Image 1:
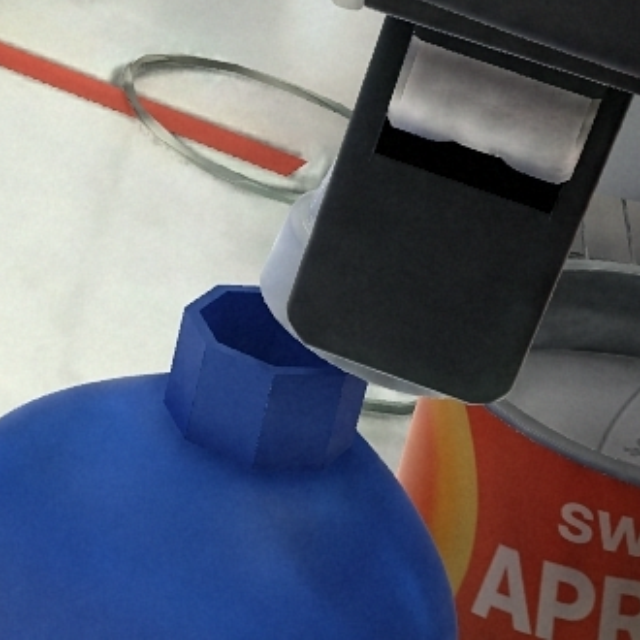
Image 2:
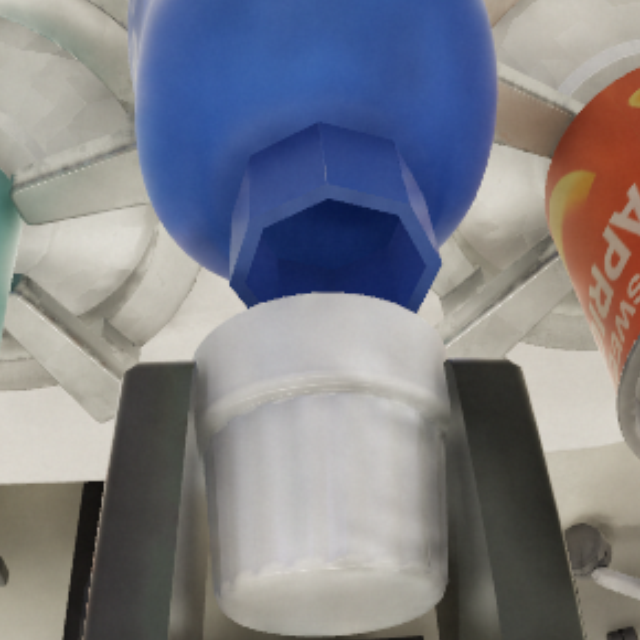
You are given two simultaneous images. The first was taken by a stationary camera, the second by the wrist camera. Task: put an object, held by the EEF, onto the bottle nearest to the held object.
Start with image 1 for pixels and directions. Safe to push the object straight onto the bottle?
Not yet. Tilt the object's back end 10 degrees left, pivoting on its leading end. Shift the object 8.8 mm left and 2.0 mm away from the camera. Then guide it straight on.
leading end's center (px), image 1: (372, 327)
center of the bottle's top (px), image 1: (281, 328)
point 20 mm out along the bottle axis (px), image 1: (325, 149)
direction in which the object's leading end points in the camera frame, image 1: [-0.33, 0.83, 0.45]
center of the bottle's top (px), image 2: (336, 275)
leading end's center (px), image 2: (319, 371)
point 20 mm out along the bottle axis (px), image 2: (355, 444)
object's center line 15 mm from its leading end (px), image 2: (326, 514)
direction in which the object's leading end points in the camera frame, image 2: [0.01, -0.82, 0.57]
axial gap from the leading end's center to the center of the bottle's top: 3.6 mm
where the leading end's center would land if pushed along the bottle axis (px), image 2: (317, 345)
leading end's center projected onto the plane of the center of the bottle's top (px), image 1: (364, 358)
